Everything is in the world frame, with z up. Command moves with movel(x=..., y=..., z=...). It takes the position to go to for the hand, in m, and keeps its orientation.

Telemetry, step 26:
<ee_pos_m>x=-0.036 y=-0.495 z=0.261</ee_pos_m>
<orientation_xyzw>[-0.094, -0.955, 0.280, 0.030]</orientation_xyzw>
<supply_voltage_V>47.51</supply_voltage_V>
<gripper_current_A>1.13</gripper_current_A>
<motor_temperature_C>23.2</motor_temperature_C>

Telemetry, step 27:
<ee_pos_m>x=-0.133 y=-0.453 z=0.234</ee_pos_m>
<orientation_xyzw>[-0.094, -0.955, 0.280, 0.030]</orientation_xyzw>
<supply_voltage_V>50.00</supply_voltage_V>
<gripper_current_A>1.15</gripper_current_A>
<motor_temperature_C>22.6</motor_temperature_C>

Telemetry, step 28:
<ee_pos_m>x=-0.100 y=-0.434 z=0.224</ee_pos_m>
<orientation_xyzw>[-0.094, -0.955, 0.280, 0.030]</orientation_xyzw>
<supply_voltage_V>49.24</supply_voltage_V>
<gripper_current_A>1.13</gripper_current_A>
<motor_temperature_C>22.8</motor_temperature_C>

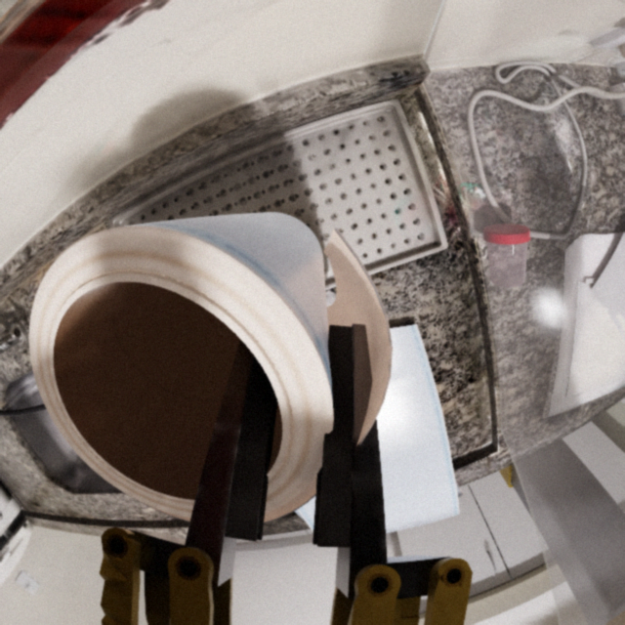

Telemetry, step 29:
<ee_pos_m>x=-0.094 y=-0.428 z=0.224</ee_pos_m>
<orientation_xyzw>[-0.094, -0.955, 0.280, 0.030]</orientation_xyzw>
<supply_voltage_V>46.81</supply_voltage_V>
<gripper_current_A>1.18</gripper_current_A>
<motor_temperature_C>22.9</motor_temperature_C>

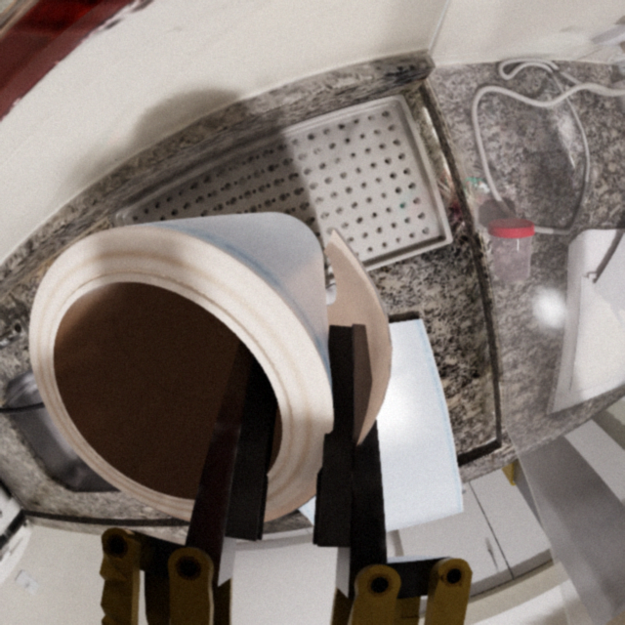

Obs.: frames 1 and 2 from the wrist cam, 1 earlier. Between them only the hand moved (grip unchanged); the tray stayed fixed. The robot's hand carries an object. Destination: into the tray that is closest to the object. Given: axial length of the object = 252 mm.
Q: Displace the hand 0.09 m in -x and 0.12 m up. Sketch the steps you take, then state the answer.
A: Now at x=-0.094 y=-0.428 z=0.224
Move by x=-0.090 y=0.000 z=0.120
x: -0.094 - 0.090 = -0.184
y: -0.428 + 0.000 = -0.428
z: 0.224 + 0.120 = 0.344
So: movel(x=-0.184, y=-0.428, z=0.344)
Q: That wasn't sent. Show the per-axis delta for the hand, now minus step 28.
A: x=0.006 y=0.006 z=0.000
